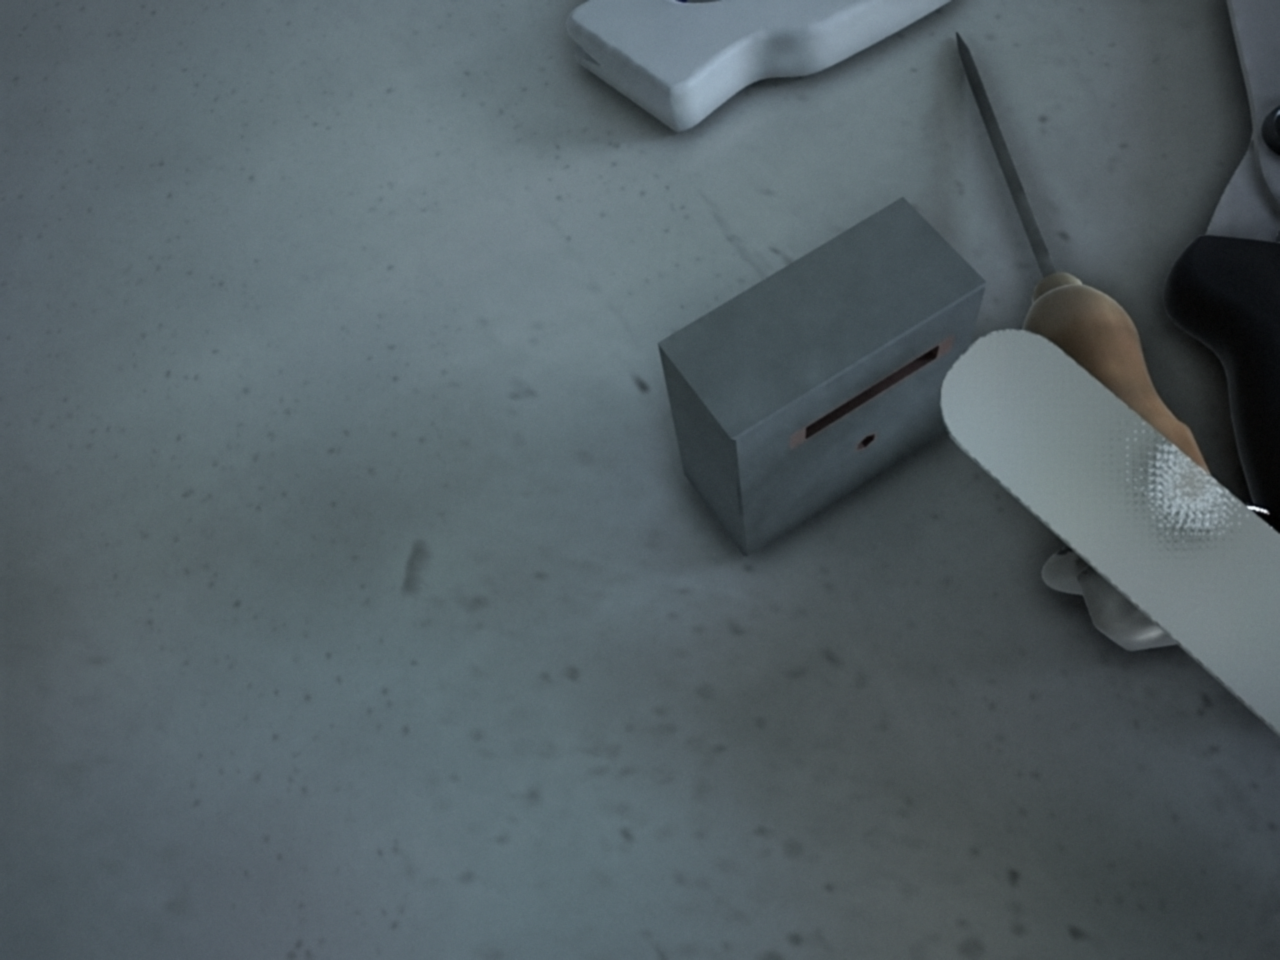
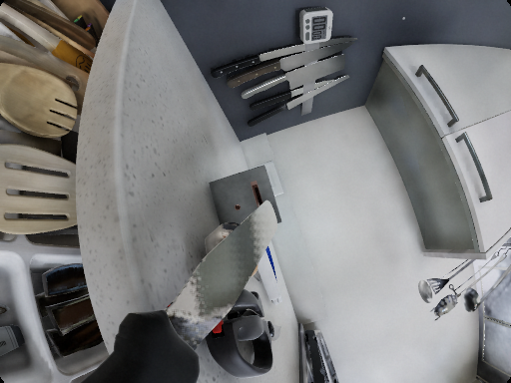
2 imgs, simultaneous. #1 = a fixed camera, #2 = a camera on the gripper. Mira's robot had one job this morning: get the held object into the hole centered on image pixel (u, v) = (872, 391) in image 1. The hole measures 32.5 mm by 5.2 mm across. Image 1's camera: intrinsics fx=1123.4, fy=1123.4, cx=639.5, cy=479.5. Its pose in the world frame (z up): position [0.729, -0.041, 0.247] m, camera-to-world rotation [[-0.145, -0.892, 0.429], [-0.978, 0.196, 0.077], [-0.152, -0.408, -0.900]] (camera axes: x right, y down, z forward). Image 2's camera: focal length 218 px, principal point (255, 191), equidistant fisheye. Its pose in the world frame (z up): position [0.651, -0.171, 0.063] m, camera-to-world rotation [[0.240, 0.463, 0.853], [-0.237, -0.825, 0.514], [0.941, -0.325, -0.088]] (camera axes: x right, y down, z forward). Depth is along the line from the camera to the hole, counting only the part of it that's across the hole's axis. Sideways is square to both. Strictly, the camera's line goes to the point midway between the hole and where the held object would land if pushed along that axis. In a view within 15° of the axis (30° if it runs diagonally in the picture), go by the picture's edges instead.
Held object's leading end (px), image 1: (960, 355)
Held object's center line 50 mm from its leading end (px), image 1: (1168, 533)
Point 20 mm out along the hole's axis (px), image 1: (935, 465)
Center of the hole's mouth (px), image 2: (259, 200)
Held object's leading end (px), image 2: (273, 211)
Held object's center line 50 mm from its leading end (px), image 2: (258, 232)
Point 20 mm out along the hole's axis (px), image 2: (256, 199)
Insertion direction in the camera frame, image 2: [0.13, 0.10, 0.99]
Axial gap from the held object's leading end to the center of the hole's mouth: 8 mm
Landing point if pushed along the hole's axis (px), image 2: (274, 211)
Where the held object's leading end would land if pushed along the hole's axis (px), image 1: (934, 327)
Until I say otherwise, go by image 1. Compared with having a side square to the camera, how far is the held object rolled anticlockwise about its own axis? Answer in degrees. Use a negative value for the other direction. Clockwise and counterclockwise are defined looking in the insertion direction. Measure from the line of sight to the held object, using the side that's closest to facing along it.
-26.1
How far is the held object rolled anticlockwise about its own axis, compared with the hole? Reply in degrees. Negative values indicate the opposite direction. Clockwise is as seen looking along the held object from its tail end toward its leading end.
+1.0
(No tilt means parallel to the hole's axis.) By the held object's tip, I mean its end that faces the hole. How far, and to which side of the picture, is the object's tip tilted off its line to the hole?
7.1° to the left
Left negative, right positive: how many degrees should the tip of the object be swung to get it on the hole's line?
7.1°
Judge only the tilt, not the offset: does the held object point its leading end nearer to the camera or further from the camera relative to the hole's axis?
Nearer
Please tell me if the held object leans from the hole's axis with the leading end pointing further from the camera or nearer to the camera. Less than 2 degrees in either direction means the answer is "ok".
Nearer
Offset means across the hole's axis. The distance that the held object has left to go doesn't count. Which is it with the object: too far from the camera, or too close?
Too close to the camera, 5 mm.
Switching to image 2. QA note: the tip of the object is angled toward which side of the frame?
Right
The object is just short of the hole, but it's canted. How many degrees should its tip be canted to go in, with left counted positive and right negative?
+10.2°
